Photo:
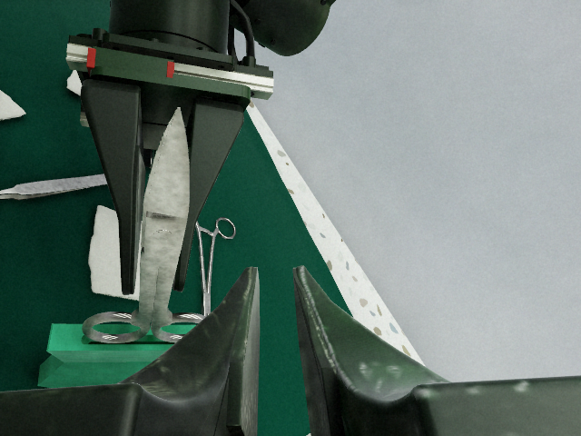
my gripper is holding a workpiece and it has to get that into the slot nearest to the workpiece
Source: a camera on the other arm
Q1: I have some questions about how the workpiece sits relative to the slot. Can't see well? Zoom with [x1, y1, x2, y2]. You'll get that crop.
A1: [0, 20, 350, 370]
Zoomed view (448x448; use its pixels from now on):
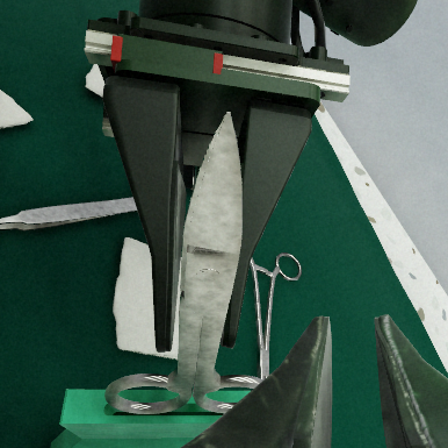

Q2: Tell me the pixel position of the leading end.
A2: (190, 410)

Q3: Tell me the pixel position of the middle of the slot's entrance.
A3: (184, 409)

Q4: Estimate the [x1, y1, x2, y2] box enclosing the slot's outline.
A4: [102, 402, 260, 415]

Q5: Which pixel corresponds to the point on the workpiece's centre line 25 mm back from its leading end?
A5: (193, 382)

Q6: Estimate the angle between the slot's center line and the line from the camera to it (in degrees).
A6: 10

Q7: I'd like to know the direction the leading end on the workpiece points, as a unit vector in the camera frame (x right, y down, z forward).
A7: [-0.30, 0.58, 0.76]

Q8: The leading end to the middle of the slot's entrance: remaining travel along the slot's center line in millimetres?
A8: Hard to tell from nearly end-on: roughly 0 to 12 mm. A look from the side would settle it.

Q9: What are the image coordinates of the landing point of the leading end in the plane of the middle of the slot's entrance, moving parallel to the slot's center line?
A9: (190, 413)

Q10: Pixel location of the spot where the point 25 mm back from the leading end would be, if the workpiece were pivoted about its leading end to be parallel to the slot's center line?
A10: (187, 396)

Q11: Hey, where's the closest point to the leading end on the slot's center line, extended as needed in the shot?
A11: (183, 405)

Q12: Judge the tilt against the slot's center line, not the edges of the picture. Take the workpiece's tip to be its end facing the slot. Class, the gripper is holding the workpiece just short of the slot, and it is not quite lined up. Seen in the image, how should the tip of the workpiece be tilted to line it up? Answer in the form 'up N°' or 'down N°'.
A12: up 11°

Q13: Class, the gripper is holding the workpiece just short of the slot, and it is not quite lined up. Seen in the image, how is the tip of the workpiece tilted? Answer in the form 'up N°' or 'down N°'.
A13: down 11°

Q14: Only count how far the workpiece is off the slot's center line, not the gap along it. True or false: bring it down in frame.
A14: False

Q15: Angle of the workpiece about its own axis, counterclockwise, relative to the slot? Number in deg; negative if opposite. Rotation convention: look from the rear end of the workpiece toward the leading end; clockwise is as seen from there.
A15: 1

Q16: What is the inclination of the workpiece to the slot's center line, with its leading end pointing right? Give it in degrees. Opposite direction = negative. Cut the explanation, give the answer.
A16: -3

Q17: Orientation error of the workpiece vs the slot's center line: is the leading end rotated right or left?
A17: Left

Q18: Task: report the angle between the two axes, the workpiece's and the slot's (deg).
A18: 11
